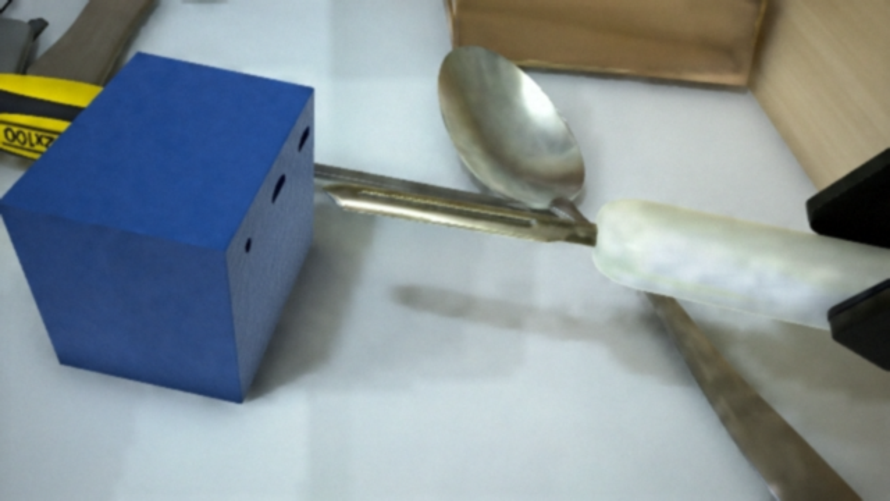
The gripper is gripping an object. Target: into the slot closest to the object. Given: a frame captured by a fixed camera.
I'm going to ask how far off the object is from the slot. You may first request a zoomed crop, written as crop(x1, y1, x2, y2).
crop(190, 40, 430, 280)
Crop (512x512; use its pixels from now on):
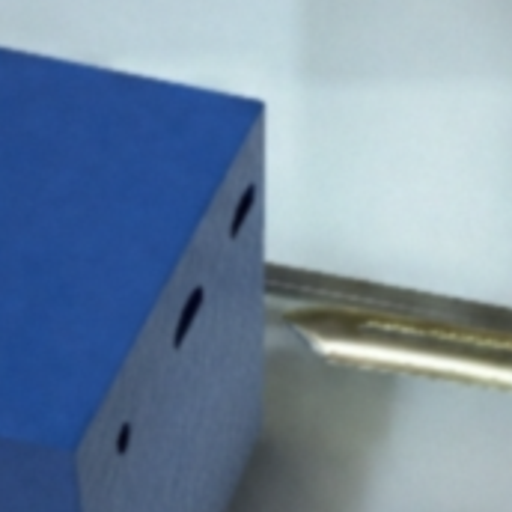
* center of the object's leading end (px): (282, 315)
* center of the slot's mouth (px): (188, 313)
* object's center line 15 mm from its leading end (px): (405, 339)
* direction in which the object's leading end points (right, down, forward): [-0.98, -0.20, 0.03]
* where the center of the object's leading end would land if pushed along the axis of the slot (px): (187, 295)
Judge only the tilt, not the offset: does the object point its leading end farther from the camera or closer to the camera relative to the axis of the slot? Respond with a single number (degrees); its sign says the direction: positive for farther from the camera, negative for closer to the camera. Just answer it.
0
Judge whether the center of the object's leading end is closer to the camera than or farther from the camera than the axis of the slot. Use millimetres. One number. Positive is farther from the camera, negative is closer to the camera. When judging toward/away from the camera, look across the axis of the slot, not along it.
-1.9
